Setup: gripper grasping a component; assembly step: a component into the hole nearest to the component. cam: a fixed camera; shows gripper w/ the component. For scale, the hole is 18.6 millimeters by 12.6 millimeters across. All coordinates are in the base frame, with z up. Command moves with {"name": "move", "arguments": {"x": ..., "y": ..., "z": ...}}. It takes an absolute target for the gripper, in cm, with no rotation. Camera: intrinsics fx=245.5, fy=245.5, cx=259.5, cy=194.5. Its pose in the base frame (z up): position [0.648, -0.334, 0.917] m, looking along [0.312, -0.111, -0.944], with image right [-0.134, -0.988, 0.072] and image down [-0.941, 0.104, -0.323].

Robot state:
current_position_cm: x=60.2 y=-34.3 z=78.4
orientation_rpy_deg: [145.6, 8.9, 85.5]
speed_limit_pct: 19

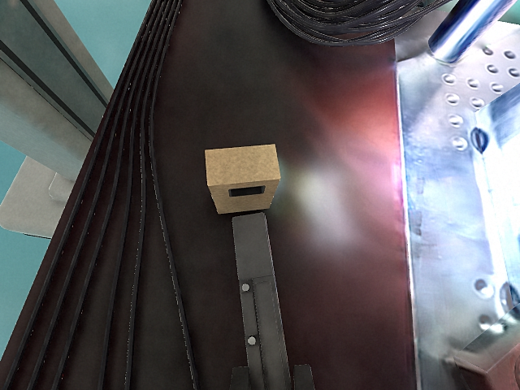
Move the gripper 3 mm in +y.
{"name": "move", "arguments": {"x": 60.2, "y": -34.0, "z": 78.4}}
